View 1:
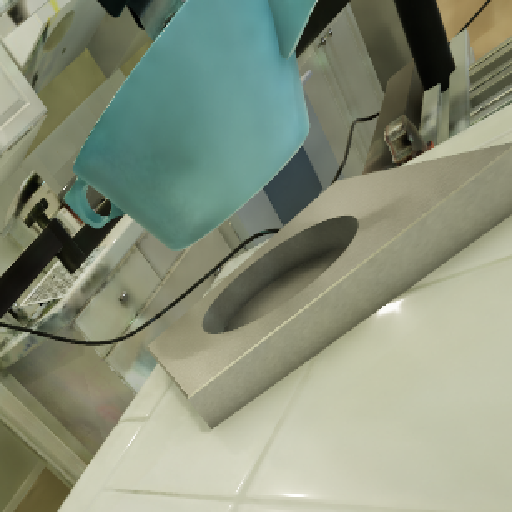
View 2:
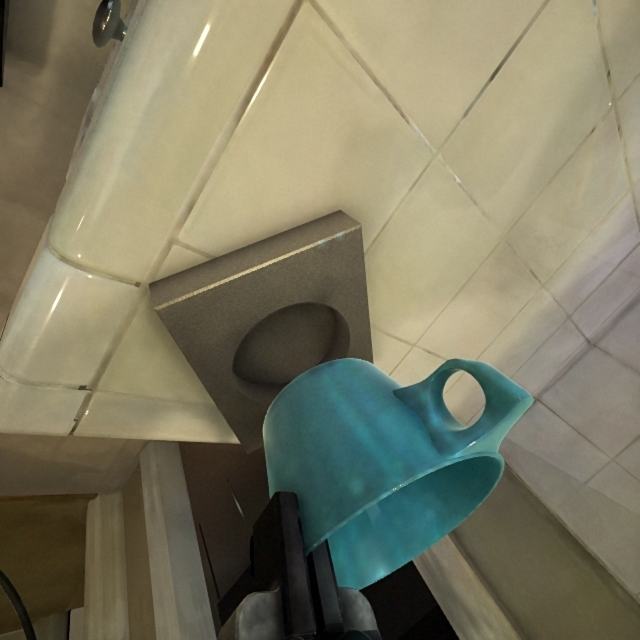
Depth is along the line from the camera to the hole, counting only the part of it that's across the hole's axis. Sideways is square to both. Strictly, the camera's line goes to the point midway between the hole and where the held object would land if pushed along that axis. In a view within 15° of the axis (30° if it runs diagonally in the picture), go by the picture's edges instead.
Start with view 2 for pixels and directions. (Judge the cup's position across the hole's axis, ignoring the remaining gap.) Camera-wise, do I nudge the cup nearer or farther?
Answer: farther

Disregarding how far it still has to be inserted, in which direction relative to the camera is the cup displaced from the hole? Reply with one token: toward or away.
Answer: toward
